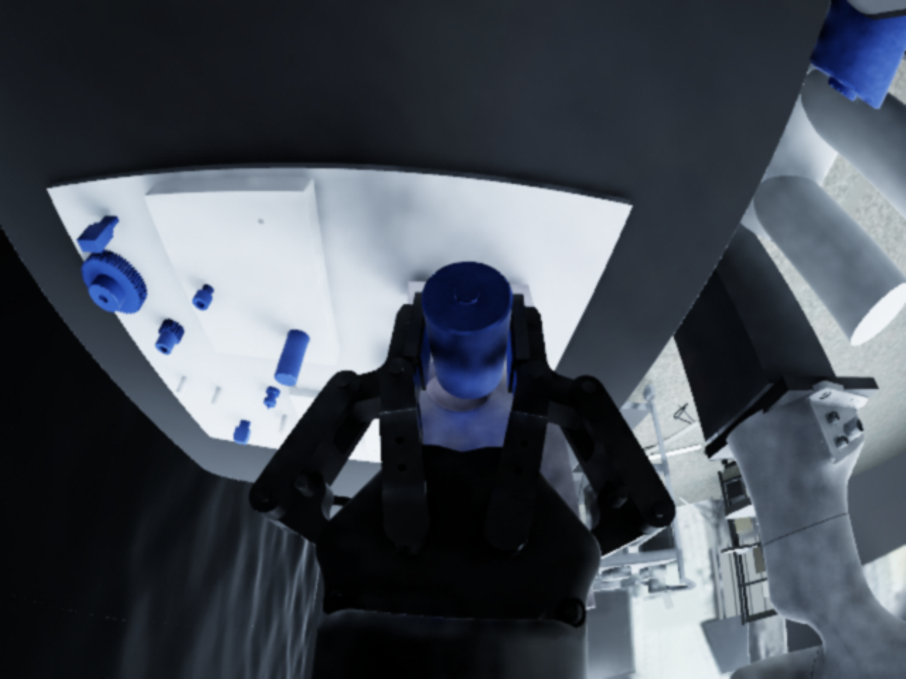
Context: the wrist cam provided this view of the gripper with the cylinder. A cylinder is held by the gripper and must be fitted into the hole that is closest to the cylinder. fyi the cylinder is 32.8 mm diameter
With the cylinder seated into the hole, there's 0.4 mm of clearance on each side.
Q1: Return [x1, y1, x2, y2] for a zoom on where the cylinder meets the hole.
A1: [350, 250, 560, 460]
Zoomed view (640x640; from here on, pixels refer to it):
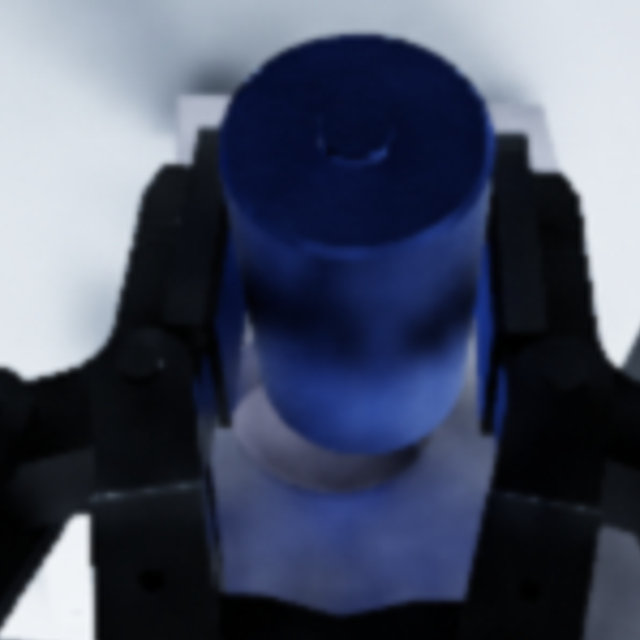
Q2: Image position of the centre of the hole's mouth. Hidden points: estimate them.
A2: (332, 399)
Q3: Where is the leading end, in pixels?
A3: (362, 360)
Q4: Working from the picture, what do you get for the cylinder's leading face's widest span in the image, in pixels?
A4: 207
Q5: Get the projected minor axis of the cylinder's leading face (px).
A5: 186
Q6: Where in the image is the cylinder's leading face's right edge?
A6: (465, 376)
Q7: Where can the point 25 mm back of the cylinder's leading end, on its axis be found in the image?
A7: (360, 282)
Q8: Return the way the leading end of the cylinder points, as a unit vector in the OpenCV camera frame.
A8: [0.05, 0.50, 0.87]
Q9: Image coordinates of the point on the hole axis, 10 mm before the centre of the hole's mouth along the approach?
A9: (339, 363)
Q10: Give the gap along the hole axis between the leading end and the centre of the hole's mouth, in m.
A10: 0.0055
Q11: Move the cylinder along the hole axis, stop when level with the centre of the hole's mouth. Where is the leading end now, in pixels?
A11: (358, 379)
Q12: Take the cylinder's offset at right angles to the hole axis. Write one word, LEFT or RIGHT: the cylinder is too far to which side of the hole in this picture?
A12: RIGHT
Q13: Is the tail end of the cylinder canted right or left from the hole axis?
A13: left
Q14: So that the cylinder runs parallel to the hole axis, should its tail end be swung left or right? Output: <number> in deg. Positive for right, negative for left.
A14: +6
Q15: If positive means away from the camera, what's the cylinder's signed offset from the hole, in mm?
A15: +4.7 mm
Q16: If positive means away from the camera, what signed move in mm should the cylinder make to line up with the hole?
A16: -4.7 mm
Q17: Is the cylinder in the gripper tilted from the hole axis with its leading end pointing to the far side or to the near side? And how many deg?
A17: 10° to the far side
